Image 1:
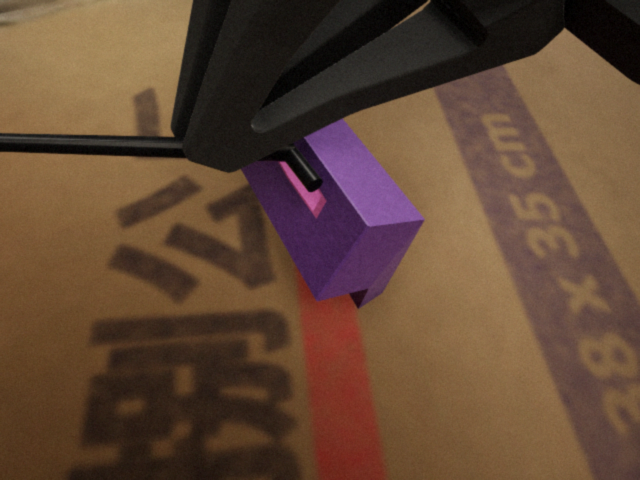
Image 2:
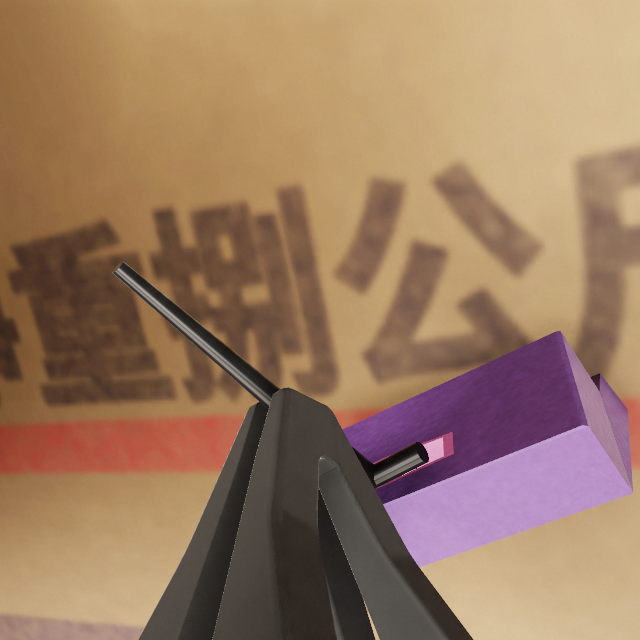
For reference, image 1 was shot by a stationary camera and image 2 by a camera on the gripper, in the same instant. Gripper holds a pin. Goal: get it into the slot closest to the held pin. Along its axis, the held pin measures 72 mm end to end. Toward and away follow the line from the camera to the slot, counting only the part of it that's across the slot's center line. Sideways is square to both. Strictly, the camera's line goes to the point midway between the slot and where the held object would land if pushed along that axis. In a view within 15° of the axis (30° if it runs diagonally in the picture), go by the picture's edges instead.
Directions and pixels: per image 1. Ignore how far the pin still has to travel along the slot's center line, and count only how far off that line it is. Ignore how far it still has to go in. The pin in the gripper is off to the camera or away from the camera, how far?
To the camera, 4.6 mm.

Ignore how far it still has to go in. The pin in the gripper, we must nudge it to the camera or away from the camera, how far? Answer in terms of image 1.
Away from the camera, 4.6 mm.
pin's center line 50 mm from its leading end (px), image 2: (210, 344)
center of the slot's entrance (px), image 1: (293, 168)
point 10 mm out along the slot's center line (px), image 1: (264, 168)
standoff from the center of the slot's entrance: 2.9 mm
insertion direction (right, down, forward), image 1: [0.79, -0.11, 0.61]
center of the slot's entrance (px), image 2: (386, 470)
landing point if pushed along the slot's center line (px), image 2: (383, 493)
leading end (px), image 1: (294, 150)

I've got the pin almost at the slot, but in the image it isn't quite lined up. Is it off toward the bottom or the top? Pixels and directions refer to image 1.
top
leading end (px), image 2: (376, 485)
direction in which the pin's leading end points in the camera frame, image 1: [0.71, -0.13, 0.69]
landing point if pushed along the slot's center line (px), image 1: (302, 150)

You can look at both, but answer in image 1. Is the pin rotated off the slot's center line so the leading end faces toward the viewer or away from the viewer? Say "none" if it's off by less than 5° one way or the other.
away

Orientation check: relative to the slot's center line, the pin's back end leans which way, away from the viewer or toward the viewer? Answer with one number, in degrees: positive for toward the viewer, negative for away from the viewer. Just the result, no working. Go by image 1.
7
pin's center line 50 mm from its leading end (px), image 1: (101, 145)
